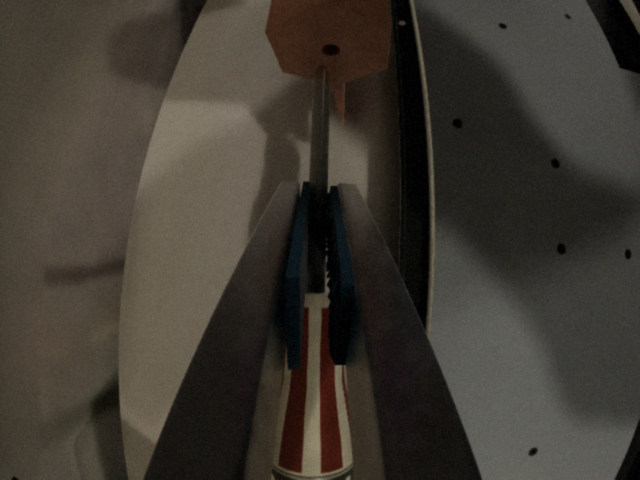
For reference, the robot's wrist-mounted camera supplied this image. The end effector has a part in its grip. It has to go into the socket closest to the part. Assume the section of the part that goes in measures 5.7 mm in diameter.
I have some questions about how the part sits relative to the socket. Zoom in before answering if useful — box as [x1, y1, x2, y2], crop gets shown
[280, 30, 400, 150]
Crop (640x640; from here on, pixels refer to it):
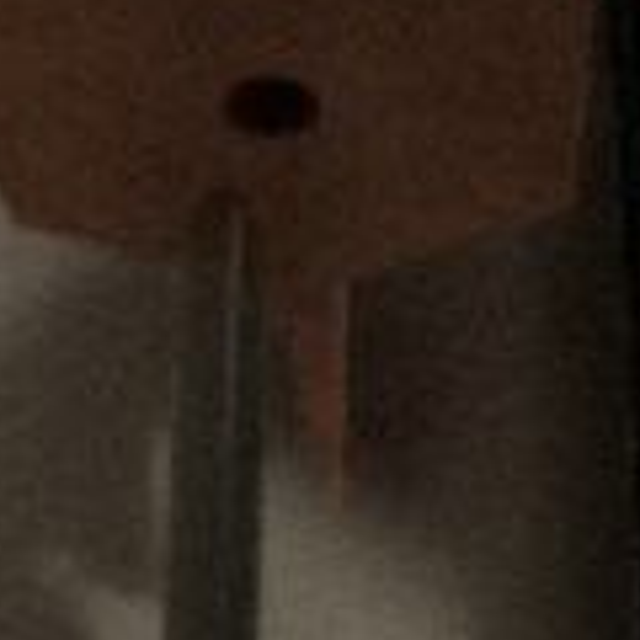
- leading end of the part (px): (226, 158)
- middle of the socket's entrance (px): (271, 107)
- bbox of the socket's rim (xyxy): [222, 76, 320, 136]
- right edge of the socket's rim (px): (320, 109)
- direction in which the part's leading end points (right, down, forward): [0.03, -0.99, 0.10]
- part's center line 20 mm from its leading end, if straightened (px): (213, 404)
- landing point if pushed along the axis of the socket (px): (227, 122)
